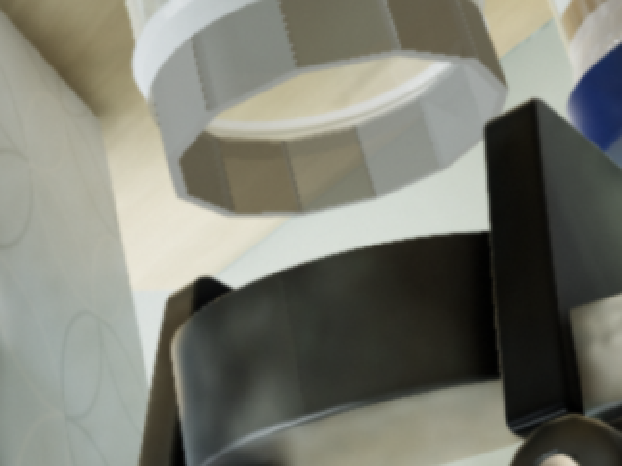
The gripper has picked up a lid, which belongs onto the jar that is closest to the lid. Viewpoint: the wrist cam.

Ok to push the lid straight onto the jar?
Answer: Not yet. Swing the lid's tail end 4 degrees right, pivoting on its leading end. Then guide it straight on.
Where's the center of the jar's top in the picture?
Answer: (343, 144)
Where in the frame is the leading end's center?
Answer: (387, 314)
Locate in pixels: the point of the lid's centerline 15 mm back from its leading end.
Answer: (412, 437)
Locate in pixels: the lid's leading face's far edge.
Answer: (401, 363)
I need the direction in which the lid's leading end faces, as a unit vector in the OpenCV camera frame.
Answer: [-0.22, -0.89, 0.40]
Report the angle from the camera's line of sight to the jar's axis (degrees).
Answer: 66 degrees
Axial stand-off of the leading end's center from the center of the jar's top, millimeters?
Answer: 23.5 mm
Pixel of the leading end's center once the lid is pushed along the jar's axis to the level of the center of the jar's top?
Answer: (341, 145)
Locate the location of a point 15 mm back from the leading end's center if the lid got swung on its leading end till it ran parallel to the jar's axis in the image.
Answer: (421, 435)
